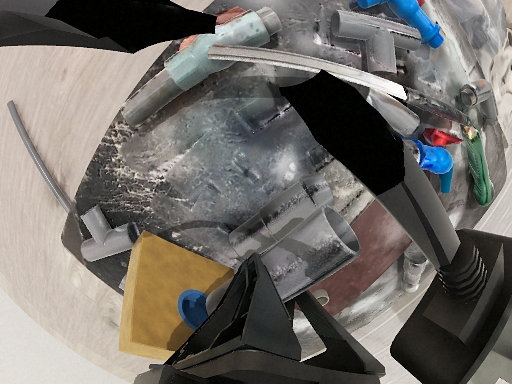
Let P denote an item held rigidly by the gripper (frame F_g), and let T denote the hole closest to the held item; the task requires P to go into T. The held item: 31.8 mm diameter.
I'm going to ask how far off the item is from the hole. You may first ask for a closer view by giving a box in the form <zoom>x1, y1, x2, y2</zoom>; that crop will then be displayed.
<zoom>160, 124, 420, 384</zoom>
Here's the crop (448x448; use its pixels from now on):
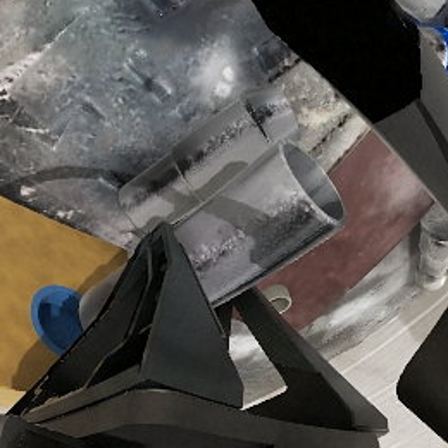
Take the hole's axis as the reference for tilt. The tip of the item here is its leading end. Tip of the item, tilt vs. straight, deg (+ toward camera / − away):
-10.6°
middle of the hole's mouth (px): [68, 322]
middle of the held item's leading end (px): [110, 318]
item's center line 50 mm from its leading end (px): [186, 272]
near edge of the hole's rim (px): [46, 336]
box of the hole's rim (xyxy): [38, 291, 97, 354]
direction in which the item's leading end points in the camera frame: [-0.62, 0.65, 0.44]
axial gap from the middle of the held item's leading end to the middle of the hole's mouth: 23.5 mm
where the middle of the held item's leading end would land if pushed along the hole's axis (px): [80, 338]
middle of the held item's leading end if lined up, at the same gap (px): [98, 300]
